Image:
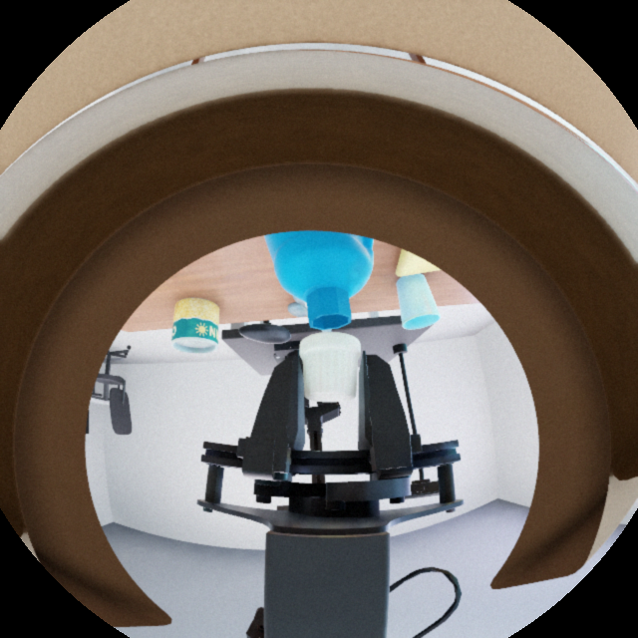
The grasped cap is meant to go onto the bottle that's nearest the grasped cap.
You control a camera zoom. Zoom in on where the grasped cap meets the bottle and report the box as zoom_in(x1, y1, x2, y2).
zoom_in(260, 300, 390, 430)
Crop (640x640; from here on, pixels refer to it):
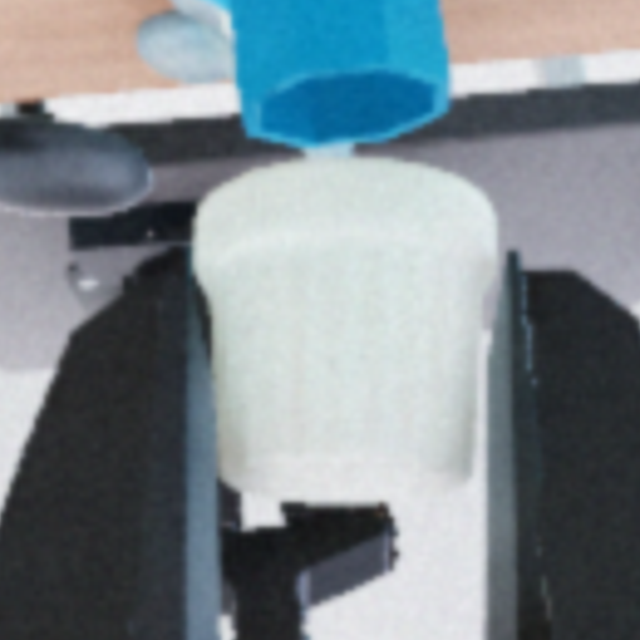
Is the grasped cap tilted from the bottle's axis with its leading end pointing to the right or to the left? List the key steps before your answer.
Leading end at [345, 215]
20 mm back along its center line: [346, 441]
If it were straight, that would be at [371, 443]
The difference has a component of 24.8 px to the left
At about 12.18 px/mm, that's 24.8 / 12.18 = 2.0 mm
Its rear end leans asin(2.0 / 20) = 6° that way, so its leading end points to the right
Answer: Right
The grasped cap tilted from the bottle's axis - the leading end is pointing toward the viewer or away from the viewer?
Away
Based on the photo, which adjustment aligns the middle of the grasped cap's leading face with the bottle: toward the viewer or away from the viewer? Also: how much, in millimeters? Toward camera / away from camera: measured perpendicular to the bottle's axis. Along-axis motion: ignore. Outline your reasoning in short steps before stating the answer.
Leading end at [345, 215], bottle at [346, 109]
Gap along the axis ≈ 10.9 mm
Pushed straight on, it lands at [331, 99]
Its miss has a component of 11.1 px toward the viewer
Scale that way ≈ 4.02 px/mm
Offset = 11.1 / 4.02 = 2.8 mm
Answer: Away, 2.8 mm
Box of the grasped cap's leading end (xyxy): [196, 152, 494, 265]
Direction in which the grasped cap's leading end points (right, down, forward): [0.01, -0.89, 0.46]
